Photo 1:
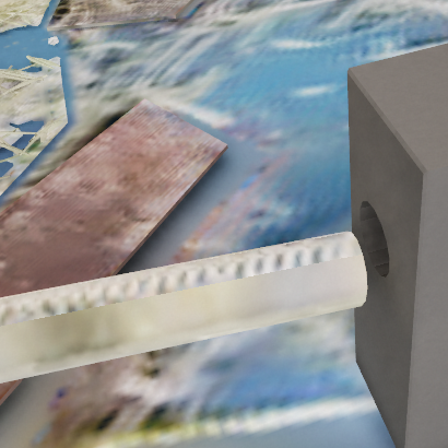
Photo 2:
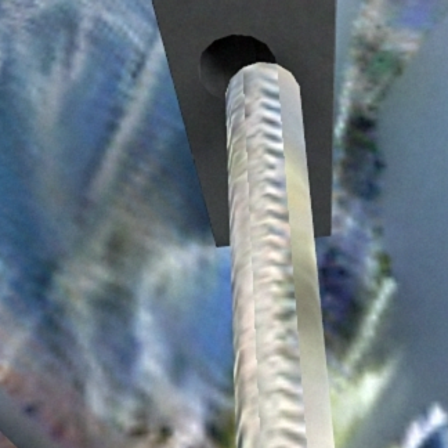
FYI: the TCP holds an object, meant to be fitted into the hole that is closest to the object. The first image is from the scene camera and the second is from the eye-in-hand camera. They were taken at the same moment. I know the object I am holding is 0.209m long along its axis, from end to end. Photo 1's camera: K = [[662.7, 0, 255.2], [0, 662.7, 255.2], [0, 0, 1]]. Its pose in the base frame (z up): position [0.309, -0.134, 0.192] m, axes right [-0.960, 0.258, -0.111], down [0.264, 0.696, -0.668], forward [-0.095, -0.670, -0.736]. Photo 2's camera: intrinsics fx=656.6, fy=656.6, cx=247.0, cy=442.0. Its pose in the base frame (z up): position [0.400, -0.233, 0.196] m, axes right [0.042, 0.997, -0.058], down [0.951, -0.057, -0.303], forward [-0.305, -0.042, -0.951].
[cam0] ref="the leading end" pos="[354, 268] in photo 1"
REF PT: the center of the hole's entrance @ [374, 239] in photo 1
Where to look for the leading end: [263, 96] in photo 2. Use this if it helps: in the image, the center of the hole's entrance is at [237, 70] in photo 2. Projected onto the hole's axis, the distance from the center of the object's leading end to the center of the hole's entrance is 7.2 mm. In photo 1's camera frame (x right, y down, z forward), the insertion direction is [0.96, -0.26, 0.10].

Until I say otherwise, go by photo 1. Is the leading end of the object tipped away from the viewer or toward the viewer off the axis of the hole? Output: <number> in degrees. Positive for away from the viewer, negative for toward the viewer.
5

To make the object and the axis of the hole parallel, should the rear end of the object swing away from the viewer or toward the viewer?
away

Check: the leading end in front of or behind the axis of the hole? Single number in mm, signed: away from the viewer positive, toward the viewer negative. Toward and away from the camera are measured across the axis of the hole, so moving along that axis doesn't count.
-2.5

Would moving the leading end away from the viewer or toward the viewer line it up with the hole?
away

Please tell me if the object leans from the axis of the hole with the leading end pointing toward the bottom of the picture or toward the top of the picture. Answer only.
down

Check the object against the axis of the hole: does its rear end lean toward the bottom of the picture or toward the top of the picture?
up

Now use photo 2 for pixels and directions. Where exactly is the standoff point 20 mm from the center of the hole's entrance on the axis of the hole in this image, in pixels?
[240, 136]

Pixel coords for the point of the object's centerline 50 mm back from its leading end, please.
[273, 262]

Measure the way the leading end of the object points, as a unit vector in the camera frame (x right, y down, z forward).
[-0.03, -0.91, 0.41]

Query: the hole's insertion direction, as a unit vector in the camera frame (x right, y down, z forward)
[-0.04, -0.95, 0.31]

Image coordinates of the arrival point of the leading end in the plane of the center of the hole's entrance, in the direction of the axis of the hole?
[261, 73]

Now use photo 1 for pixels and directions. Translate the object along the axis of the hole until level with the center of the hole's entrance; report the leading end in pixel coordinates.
[383, 260]
